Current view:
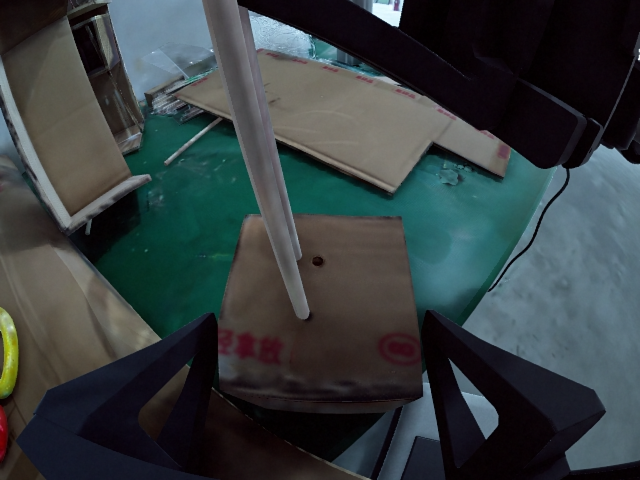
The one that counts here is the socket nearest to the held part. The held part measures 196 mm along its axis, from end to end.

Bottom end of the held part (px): (296,256)
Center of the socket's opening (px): (317,261)
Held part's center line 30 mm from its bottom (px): (281,203)
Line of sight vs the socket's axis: 35°
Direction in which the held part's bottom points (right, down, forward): [0.08, 0.60, 0.79]
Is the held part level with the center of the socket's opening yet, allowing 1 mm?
Yes
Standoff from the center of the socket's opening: 0.6 mm
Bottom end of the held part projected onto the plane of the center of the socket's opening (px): (296,257)
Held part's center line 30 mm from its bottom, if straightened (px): (288,200)
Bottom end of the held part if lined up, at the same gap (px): (317,260)
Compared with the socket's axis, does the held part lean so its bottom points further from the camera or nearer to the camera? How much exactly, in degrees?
Further, 2°
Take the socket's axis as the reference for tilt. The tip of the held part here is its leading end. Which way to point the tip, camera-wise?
Toward the camera.
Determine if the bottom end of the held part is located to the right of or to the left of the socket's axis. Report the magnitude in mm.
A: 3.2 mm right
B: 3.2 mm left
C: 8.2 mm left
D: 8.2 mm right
C
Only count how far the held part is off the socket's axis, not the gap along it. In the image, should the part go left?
No
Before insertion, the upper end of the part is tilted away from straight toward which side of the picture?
Left
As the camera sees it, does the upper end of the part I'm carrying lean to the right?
No
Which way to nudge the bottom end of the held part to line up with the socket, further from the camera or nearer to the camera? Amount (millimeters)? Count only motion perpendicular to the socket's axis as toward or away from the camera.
Nearer, 2.5 mm
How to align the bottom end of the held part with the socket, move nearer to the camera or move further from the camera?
Nearer
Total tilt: 4°
